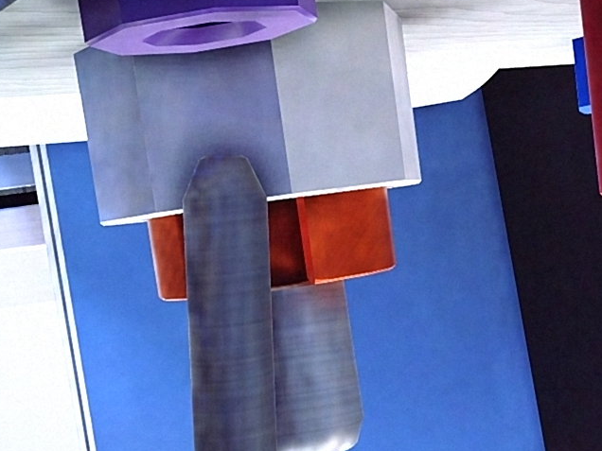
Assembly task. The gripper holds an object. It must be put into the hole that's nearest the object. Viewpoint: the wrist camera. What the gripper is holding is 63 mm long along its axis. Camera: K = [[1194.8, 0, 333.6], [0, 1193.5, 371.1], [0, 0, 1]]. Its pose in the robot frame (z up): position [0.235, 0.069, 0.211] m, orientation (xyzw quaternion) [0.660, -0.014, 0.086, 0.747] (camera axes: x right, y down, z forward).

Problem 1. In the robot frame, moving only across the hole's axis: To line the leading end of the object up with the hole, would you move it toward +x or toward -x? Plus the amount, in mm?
0.1 mm -x
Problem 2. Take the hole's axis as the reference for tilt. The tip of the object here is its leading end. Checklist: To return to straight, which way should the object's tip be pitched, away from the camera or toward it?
The tip should be pitched 2° toward the camera.
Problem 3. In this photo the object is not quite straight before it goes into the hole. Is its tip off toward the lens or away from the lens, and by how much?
Away from the lens, 2°
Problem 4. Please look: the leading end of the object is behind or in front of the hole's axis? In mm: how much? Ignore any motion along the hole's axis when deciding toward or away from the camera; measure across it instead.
1.7 mm in front
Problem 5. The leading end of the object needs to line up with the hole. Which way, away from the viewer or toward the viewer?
away
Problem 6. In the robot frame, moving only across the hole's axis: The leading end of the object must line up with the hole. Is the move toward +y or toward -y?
-y
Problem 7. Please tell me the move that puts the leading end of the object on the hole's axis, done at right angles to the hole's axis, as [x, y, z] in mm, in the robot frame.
[-0.1, -1.7, 0.0]
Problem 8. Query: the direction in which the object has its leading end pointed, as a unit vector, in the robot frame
[0.10, -0.03, -0.99]
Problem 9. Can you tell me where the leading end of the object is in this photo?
(223, 156)
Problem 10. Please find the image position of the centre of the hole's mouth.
(203, 33)
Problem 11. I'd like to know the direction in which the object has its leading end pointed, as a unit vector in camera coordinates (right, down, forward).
[-0.04, -1.00, -0.09]
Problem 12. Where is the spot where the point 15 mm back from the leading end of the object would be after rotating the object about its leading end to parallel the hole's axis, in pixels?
(249, 335)
